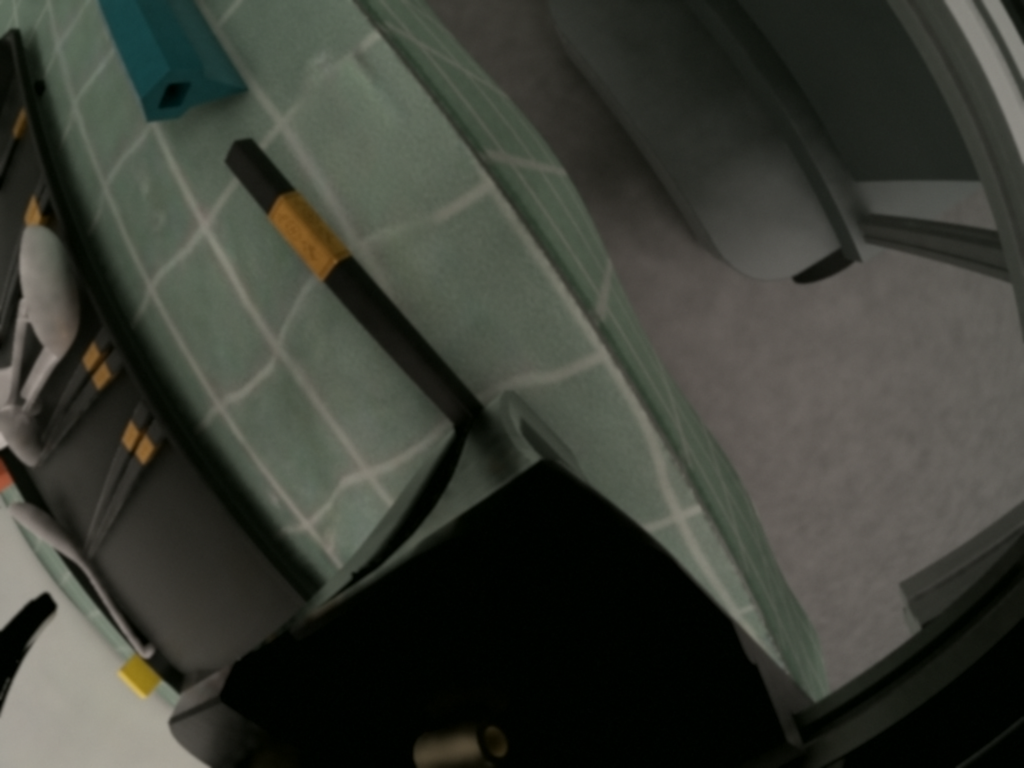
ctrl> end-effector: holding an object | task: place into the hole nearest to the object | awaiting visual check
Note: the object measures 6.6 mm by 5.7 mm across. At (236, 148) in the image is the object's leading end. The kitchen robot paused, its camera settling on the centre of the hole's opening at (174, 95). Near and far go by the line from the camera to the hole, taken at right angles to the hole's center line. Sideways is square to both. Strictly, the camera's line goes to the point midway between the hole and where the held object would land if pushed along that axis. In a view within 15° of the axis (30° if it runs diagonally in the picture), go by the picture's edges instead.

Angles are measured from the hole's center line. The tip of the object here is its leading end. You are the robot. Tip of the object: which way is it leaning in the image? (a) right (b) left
b
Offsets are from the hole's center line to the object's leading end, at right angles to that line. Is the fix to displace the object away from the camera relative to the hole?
Yes
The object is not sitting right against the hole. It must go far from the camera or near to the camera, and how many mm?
Far from the camera, by 7 mm.
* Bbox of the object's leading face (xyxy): [221, 135, 252, 161]
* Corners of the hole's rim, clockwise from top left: (167, 83), (193, 81), (181, 106), (156, 109)
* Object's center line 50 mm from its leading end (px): (383, 321)
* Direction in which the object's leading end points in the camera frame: [-0.65, -0.74, -0.18]
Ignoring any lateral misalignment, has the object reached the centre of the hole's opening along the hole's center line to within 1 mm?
No
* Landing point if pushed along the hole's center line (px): (189, 66)
